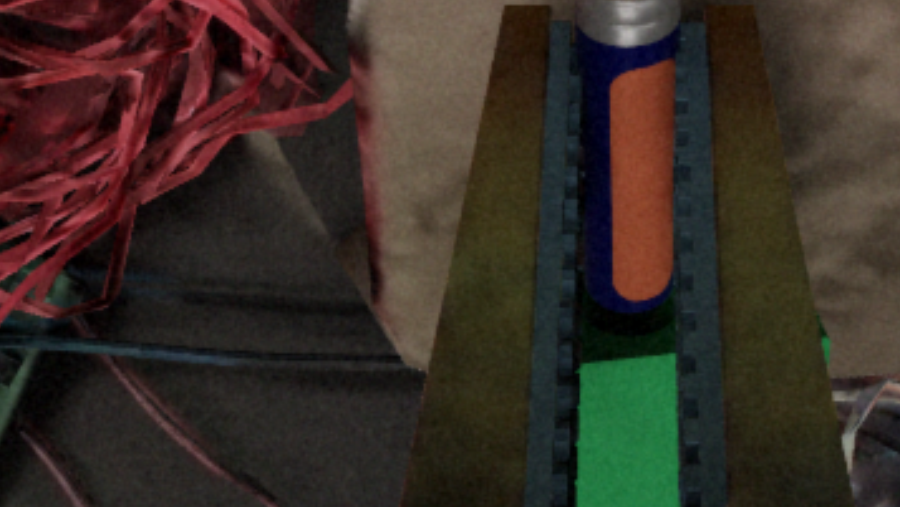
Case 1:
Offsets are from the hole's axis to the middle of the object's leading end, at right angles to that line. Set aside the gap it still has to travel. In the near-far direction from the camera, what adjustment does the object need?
Move it farther from the camera.
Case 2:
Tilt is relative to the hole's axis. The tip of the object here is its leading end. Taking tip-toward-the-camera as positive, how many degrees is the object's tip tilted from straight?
-9 degrees
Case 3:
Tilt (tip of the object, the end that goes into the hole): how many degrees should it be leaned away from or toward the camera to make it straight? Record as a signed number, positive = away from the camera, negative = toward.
-9°
